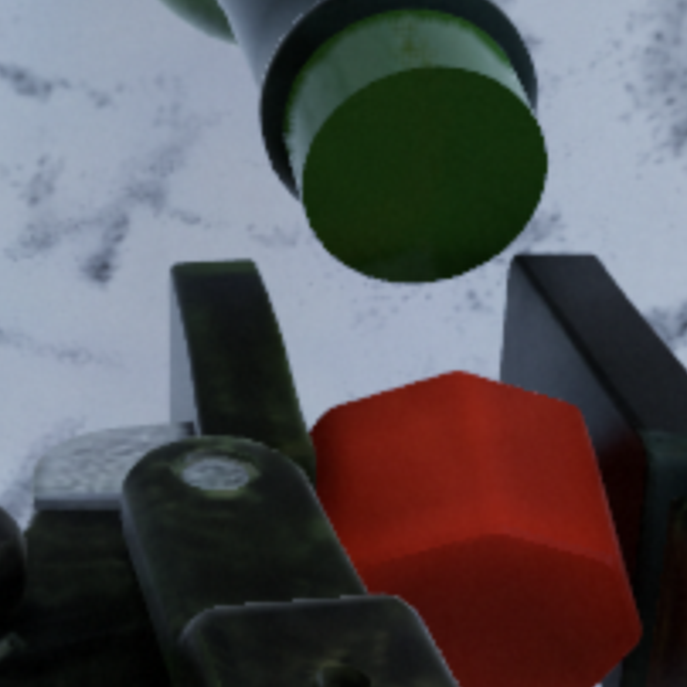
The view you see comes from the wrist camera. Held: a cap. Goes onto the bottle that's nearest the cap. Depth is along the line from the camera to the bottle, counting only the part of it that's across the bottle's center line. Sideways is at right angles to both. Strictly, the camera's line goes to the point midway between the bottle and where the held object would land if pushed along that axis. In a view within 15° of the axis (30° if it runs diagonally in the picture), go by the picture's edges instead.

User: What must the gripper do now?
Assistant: Tilt the cap's rear end 3 deg right and 10 deg to the near side, pivoting on its leading end. Move the cap 7 mm right and 10 mm to the near side. Then slide it straight on.
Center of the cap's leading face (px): (434, 490)
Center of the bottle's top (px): (424, 178)
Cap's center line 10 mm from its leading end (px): (458, 595)
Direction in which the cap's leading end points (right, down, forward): [0.00, -0.67, 0.74]
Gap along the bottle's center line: 27 mm
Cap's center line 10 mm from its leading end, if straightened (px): (460, 576)
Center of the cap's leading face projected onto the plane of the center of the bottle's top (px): (376, 302)
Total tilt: 11 deg
